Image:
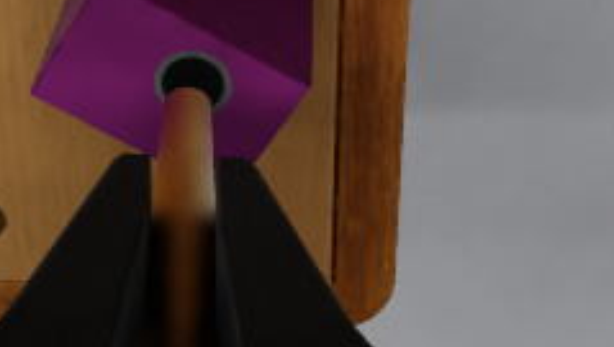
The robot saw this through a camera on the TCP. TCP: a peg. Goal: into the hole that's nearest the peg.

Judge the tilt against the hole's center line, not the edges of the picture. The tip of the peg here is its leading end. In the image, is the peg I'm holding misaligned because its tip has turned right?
No
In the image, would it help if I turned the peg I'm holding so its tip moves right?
Yes
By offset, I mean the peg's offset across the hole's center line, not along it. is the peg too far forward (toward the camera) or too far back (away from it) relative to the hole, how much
too far forward, 0.7 mm
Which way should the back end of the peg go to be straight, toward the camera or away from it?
Toward the camera, by 4°.
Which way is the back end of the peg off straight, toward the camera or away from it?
Away from the camera, by 4°.
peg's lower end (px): (187, 106)
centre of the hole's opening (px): (192, 84)
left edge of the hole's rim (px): (161, 78)
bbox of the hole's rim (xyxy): [161, 57, 224, 111]
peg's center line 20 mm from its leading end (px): (182, 242)
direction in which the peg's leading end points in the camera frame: [0.02, -0.49, 0.87]
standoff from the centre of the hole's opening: 5.5 mm
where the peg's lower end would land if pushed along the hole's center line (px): (192, 78)
